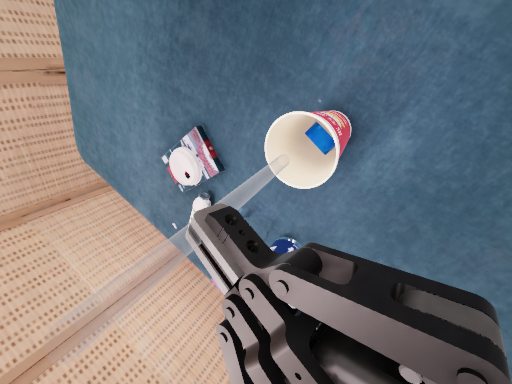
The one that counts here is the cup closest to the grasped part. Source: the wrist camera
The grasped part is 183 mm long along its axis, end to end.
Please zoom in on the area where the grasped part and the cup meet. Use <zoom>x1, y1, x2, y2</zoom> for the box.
<zoom>240, 80, 380, 220</zoom>
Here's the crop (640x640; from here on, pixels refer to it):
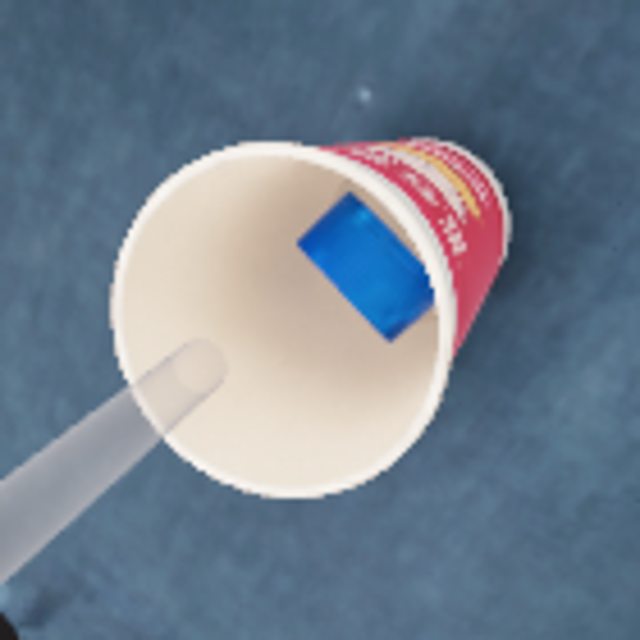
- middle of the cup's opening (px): [265, 332]
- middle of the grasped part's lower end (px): [201, 366]
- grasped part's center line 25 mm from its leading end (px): [152, 406]
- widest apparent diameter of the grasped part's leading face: 56 px
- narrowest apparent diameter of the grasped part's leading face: 50 px
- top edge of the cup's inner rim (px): [281, 155]
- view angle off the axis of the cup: 28 deg
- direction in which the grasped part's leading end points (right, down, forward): [0.45, -0.40, 0.80]
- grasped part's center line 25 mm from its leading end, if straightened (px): [139, 405]
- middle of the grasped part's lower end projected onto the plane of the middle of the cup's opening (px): [260, 327]

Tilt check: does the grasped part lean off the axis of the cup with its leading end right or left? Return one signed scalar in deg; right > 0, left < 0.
-6

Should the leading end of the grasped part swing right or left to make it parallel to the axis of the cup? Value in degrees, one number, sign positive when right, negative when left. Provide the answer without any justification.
6
